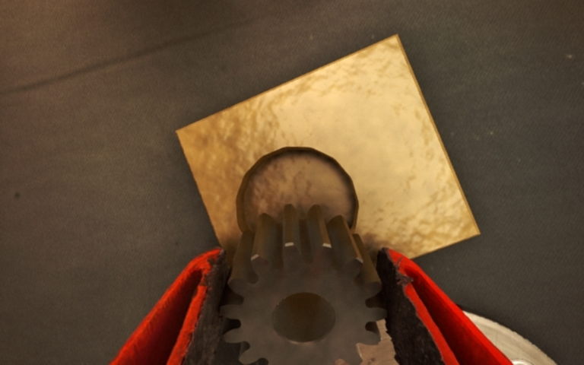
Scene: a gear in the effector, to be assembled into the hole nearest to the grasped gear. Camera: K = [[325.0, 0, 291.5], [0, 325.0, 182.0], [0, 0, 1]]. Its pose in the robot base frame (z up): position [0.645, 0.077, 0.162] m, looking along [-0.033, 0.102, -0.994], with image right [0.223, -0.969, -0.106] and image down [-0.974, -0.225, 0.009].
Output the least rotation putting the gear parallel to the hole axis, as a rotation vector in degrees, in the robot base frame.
[-11, 15, 0]

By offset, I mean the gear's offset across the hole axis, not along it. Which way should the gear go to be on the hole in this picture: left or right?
left

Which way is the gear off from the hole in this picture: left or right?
right

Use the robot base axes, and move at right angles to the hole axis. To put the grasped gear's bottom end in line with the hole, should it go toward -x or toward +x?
+x

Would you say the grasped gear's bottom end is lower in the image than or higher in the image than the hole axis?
Lower

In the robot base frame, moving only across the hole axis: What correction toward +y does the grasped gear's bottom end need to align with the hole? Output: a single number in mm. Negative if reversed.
+6

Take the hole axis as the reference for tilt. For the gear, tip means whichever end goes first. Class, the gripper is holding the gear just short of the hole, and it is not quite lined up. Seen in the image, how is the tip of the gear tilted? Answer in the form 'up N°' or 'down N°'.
up 17°

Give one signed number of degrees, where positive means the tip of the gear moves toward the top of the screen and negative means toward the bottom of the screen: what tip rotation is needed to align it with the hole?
-17

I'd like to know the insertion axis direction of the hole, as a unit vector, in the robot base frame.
[0.00, 0.00, -1.00]

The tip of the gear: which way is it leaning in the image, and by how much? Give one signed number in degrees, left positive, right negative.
7°

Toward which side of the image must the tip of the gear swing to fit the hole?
Right
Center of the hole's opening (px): (295, 207)
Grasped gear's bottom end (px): (299, 263)
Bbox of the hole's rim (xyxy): [235, 146, 357, 269]
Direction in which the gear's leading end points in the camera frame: [-0.02, -0.30, 0.95]
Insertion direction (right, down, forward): [0.11, -0.01, 0.99]
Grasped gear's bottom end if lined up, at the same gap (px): (292, 210)
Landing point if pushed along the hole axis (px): (302, 256)
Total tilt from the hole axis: 19°
